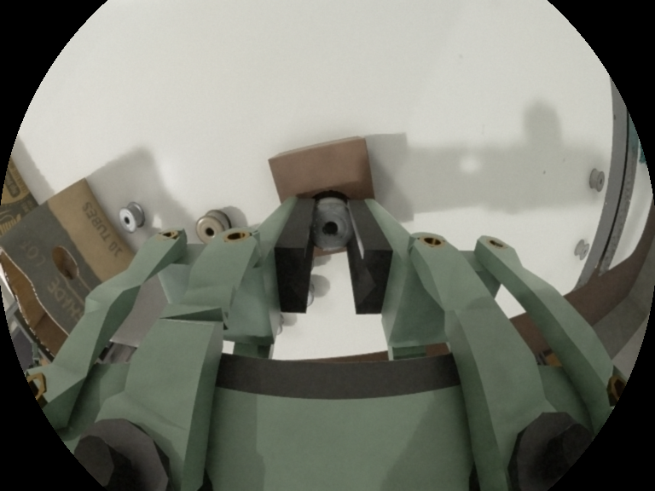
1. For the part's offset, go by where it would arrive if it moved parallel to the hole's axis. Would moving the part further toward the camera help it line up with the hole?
Yes

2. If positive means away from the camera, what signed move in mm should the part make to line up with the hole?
-1.5 mm

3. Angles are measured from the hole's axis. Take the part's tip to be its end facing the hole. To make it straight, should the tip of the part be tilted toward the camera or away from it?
The tip should be tilted 5° toward the camera.

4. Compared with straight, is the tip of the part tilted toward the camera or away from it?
The tip is tilted 5° away from the camera.

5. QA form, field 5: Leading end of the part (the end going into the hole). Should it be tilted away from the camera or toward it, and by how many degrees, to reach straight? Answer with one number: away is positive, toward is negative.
-5°
